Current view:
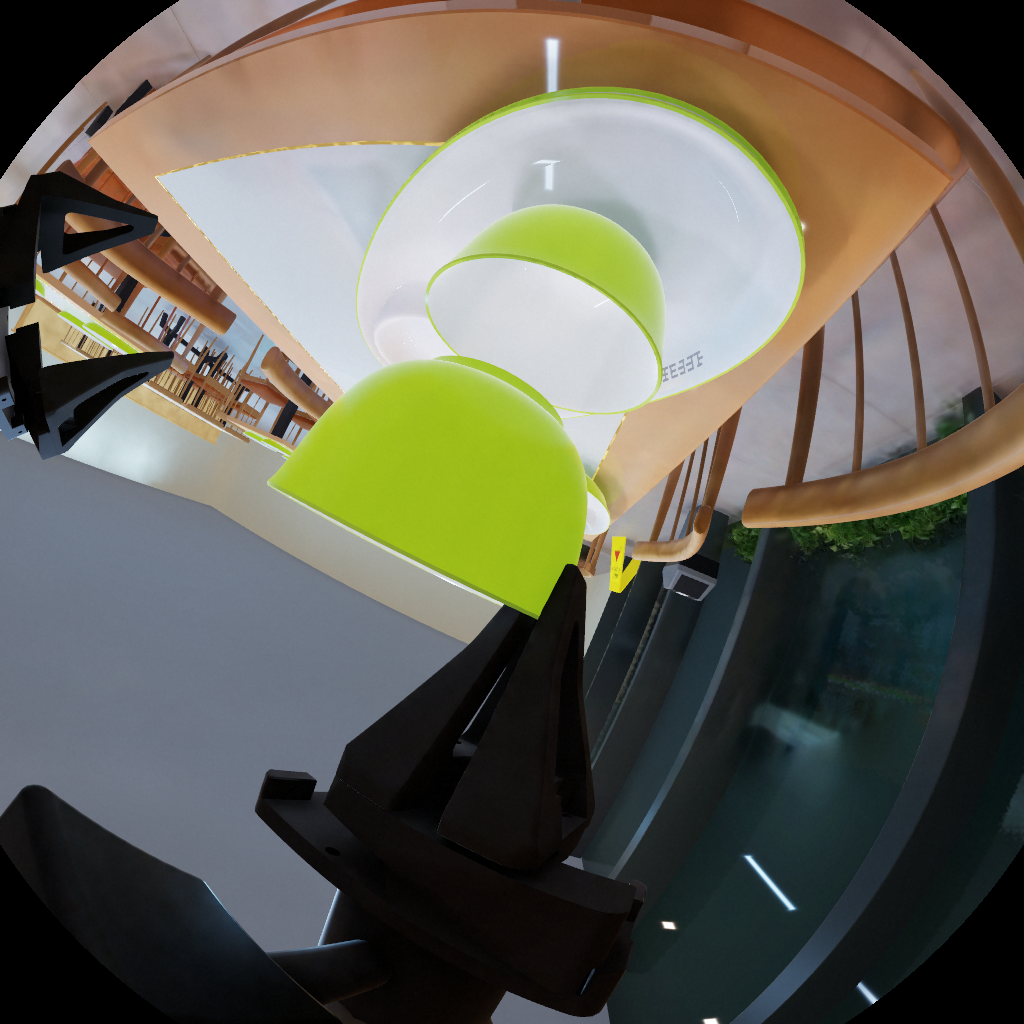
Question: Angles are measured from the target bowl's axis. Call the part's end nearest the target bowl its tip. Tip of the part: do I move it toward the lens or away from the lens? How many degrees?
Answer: Toward the lens, 4°

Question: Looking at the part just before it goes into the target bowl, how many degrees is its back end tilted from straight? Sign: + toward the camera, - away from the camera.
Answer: +4°

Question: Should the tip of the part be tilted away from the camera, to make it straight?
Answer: No

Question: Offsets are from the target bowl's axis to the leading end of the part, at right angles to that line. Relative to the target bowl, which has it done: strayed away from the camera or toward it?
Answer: toward

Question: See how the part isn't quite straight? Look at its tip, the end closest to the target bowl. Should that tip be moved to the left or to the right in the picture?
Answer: Left

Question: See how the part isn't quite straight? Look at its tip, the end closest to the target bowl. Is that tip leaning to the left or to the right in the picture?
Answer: Right

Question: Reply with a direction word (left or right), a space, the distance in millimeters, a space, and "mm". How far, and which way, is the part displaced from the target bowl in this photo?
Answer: left 6.9 mm
